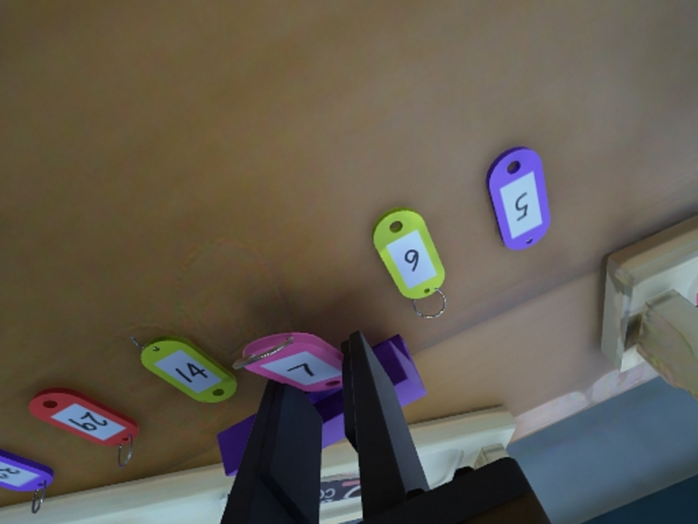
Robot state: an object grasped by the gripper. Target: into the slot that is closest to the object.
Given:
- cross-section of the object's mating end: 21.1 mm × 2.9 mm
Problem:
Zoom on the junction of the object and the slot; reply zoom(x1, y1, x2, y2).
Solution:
zoom(190, 250, 460, 520)
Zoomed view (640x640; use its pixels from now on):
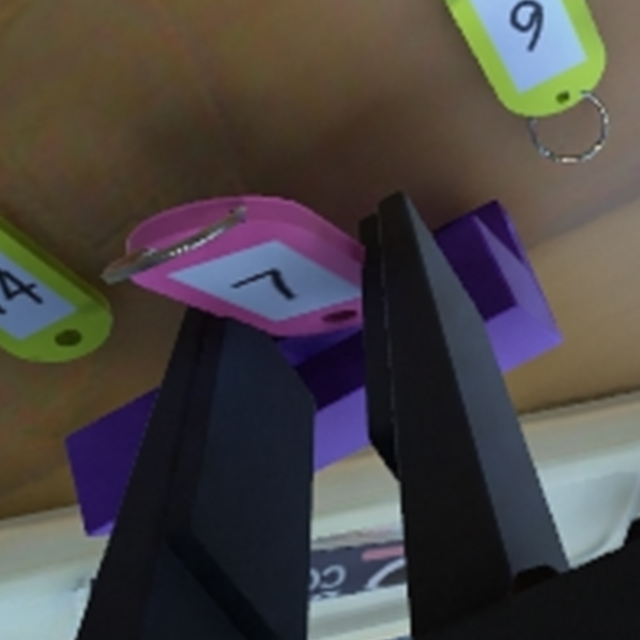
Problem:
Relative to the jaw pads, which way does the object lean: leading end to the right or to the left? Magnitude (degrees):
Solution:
0 deg
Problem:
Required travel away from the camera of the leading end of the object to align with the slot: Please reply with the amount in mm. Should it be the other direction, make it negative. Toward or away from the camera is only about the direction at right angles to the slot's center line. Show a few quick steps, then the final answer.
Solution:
Leading end at (355, 315), slot at (337, 326)
Gap along the axis ≈ 6.5 mm
Pushed straight in, it lands at (370, 321)
Its miss has a component of 29.0 px nearer to the camera
Scale that way ≈ 6.15 px/mm
Offset = 29.0 / 6.15 = 4.7 mm
So: 4.7
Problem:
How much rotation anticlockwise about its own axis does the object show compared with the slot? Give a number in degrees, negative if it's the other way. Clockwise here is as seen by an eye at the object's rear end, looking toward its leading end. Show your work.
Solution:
Across its leading end, its midline runs from (353, 305) to (357, 325)
Matched to the slot, that would run from (351, 306) to (359, 324)
So it's rolled about 12° clockwise
So: -12
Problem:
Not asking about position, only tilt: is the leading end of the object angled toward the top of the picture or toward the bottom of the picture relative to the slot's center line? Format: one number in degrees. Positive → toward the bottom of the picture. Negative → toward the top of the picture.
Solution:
2
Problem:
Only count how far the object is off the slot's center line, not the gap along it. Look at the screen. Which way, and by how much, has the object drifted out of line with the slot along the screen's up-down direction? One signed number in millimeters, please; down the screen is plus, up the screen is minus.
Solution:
-2.5 mm
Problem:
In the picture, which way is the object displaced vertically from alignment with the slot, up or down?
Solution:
Up
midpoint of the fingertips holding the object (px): (336, 311)
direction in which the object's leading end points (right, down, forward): [0.36, 0.44, 0.82]
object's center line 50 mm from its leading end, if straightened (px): (186, 243)
